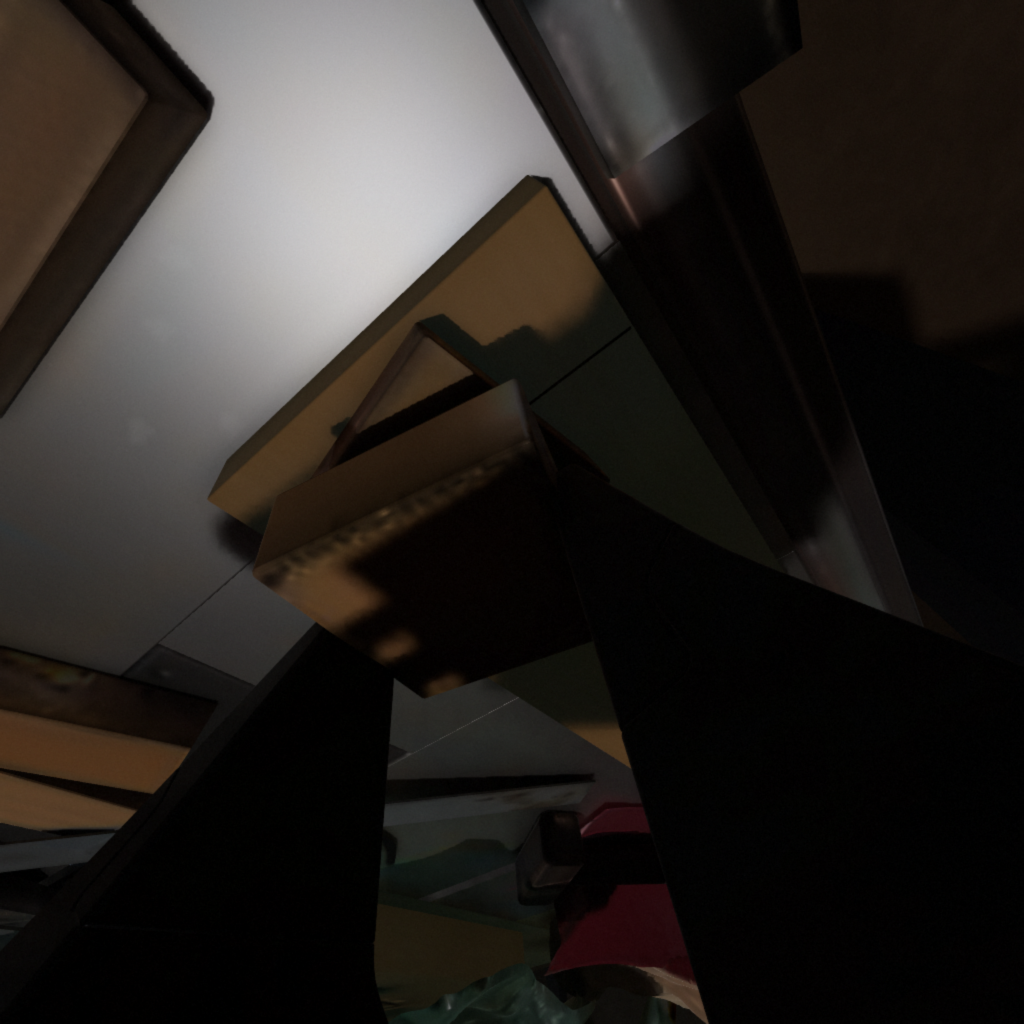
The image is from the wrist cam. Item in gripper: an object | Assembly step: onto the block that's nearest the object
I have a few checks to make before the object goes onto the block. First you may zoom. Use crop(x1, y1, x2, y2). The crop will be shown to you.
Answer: crop(220, 110, 840, 730)
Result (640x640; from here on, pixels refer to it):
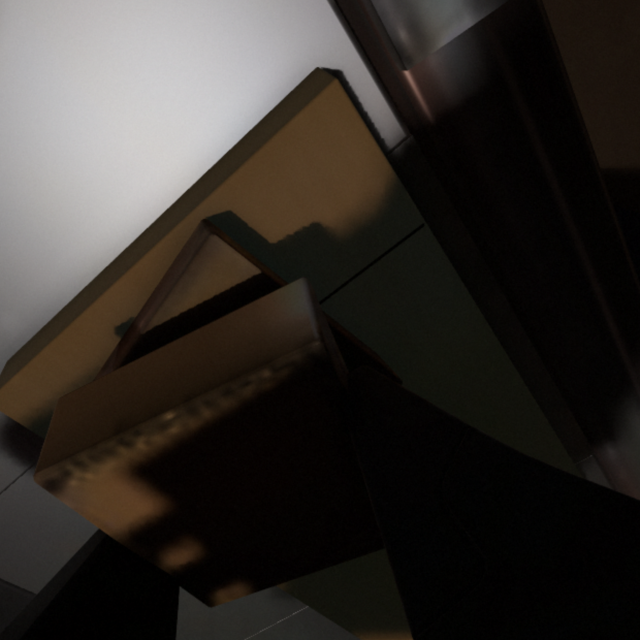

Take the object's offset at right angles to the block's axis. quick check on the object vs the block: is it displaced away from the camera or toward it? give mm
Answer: away from the camera, 1 mm

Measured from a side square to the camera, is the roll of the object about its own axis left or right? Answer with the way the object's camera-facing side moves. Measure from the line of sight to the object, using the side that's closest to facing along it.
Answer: Left

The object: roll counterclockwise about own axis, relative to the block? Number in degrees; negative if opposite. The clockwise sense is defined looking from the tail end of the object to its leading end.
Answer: -25.9

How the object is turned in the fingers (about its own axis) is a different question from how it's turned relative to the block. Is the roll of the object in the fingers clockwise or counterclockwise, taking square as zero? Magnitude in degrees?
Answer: Clockwise, 9.6°

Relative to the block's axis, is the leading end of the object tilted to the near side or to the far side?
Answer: Near side

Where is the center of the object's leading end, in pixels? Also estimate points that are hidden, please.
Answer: (244, 433)

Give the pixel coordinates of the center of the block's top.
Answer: (245, 400)

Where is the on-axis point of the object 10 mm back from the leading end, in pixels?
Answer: (245, 471)

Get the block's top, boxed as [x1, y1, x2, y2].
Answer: [81, 231, 405, 510]

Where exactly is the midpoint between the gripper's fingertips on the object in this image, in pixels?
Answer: (258, 443)

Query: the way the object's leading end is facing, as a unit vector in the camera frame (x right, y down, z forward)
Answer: [-0.11, -0.61, 0.78]

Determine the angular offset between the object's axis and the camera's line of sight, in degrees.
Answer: 40.2°

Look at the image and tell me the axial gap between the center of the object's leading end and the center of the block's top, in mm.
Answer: 9 mm

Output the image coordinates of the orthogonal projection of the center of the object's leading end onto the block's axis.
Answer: (244, 428)

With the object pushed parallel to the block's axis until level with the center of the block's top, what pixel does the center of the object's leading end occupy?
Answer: (245, 405)
